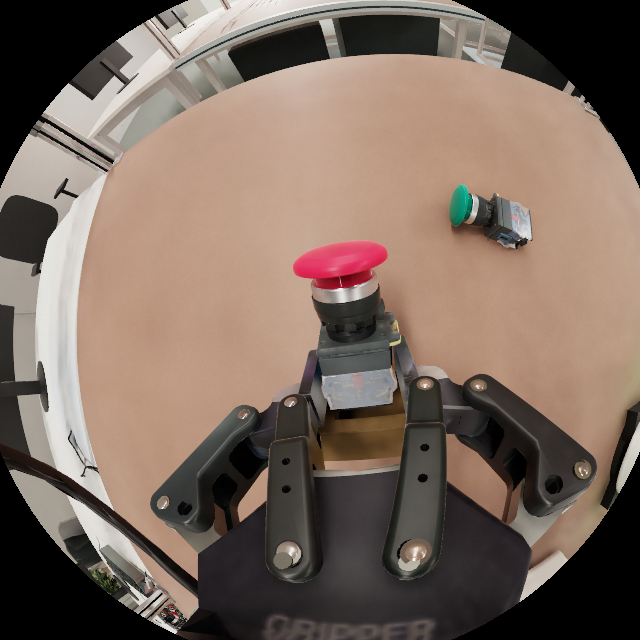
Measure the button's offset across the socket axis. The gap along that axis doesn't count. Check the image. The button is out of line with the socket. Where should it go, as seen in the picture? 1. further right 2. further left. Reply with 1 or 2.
1
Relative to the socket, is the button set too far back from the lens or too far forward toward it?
Too far back from the lens, 3 mm.
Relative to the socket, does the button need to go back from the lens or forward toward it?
Forward toward the lens, 3 mm.
